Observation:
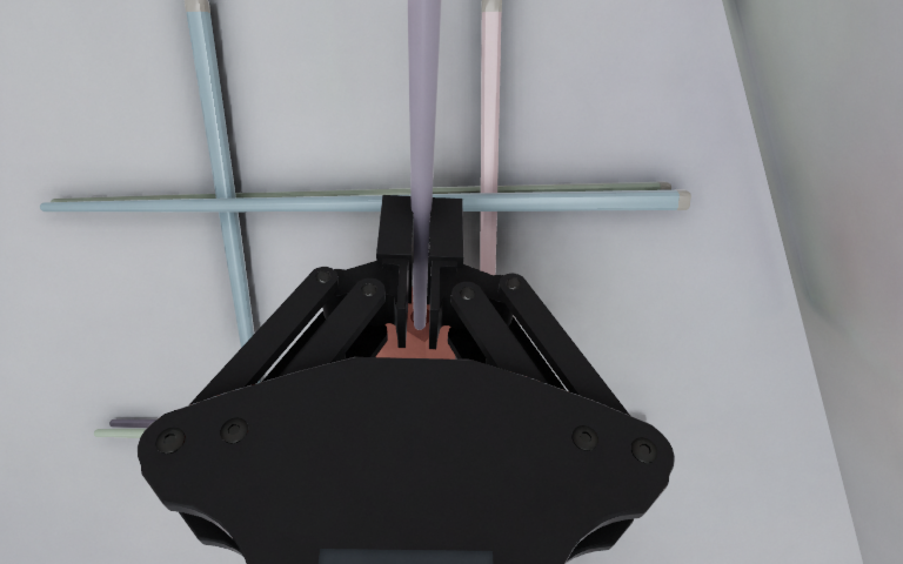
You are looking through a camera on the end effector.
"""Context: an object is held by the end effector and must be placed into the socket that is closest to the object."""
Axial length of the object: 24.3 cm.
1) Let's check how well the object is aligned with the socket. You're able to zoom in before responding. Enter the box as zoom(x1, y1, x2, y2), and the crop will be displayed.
zoom(360, 260, 480, 380)
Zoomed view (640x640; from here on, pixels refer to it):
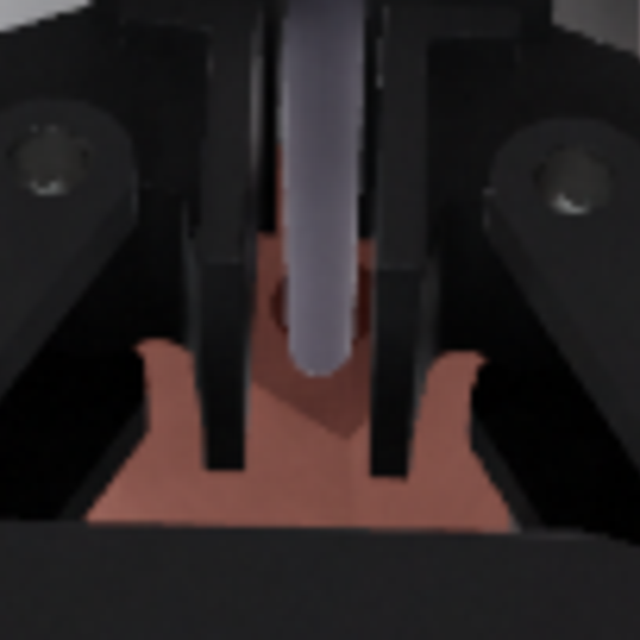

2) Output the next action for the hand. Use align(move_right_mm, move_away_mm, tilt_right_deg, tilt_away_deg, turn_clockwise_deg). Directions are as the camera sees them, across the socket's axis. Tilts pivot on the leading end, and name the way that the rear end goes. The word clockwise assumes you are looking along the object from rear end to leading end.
align(0.8, 5.4, -4, 0, 0)
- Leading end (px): (319, 358)
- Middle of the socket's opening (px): (327, 302)
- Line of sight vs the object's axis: 35°
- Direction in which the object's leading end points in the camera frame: [-0.05, 0.63, 0.78]
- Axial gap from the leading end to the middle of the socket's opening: 2 mm
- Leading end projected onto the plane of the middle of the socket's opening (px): (321, 379)
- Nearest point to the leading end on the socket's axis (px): (325, 281)
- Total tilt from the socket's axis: 4°
